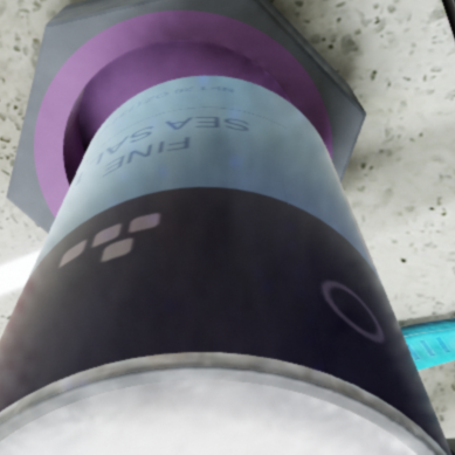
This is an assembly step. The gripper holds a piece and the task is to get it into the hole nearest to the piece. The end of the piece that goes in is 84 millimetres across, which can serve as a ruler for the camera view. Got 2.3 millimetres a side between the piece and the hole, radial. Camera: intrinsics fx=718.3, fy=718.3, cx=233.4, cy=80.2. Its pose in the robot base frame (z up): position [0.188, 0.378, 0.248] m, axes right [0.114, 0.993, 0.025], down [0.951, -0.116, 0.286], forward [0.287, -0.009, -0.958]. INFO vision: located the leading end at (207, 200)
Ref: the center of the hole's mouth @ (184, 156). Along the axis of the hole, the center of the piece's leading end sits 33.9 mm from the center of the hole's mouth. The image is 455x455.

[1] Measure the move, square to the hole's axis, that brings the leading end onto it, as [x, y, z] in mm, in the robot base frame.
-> [-2.0, -8.8, 0.0]

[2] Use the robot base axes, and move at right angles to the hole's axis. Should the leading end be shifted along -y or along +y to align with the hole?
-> -y

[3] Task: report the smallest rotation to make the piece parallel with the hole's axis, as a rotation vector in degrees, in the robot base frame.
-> [1, 0, 0]

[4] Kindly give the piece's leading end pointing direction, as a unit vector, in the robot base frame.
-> [0.01, -0.01, -1.00]

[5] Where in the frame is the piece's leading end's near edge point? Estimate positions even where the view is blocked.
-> (216, 75)

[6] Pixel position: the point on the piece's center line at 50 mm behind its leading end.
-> (207, 285)

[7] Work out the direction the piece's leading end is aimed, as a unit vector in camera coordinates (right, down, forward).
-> [-0.03, -0.28, 0.96]

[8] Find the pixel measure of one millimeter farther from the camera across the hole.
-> 2.5

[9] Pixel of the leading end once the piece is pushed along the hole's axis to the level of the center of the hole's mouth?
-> (208, 159)

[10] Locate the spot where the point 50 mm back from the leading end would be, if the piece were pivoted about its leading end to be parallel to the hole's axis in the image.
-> (205, 286)
